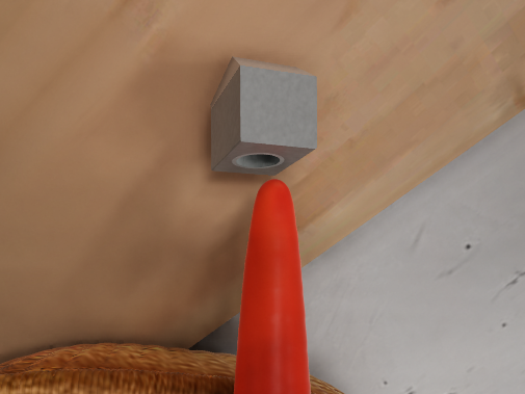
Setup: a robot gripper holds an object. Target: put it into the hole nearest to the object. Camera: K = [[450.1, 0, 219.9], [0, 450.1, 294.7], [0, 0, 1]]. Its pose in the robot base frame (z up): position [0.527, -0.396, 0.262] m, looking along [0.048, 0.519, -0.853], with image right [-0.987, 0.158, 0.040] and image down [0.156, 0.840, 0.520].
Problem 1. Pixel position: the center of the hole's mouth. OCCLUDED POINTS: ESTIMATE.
(258, 161)
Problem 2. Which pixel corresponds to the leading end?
(273, 179)
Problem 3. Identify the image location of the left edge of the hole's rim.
(236, 162)
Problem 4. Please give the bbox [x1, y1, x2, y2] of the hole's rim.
[236, 154, 279, 167]
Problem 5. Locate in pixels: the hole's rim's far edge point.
(258, 167)
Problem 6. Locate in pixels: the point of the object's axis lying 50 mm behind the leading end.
(275, 294)
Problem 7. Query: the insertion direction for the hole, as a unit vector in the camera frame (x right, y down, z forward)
[-0.01, -1.00, 0.00]
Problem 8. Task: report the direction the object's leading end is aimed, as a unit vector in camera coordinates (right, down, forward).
[-0.02, -1.00, -0.02]
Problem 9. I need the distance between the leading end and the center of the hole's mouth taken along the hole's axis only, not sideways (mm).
9 mm
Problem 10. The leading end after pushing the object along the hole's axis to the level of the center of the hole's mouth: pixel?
(273, 159)
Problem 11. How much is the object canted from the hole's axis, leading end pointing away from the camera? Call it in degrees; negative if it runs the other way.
-1.5
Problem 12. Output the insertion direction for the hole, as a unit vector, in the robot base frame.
[-0.15, -0.84, -0.52]
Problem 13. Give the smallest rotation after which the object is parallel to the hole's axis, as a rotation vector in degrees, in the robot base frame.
[1, 0, 0]
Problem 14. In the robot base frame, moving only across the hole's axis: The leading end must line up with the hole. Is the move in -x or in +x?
+x
